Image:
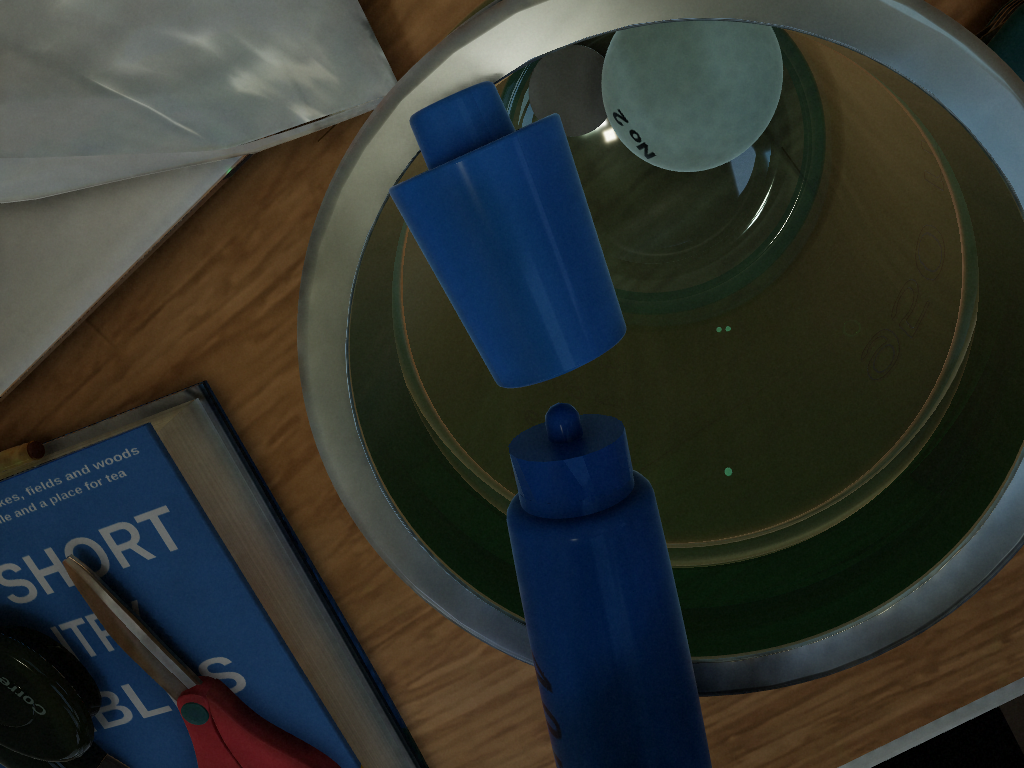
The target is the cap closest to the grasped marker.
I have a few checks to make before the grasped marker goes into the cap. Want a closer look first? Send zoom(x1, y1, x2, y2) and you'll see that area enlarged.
zoom(400, 210, 910, 720)
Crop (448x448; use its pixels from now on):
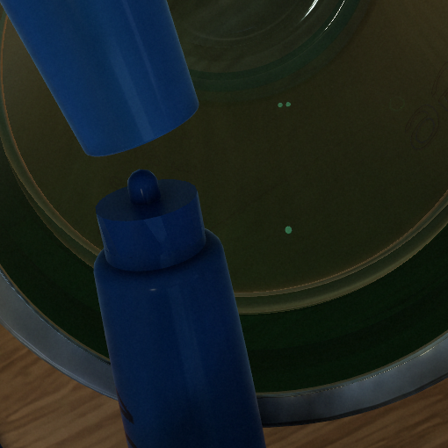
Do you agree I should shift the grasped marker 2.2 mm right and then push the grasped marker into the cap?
No. Tilt the grasped marker's tail end 11° right and 2° toward the camera, pivoting on its leading end. Then make that move, and slide it straight in.
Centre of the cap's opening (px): [142, 128]
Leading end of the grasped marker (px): [139, 170]
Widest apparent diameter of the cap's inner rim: 112 px
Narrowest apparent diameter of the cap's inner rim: 27 px
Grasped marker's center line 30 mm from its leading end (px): [184, 386]
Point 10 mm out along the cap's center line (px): [174, 203]
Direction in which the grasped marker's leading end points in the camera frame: [-0.21, -0.93, -0.29]
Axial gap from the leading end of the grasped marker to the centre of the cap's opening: 4.6 mm
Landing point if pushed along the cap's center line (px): [124, 135]
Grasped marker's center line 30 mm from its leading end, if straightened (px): [231, 377]
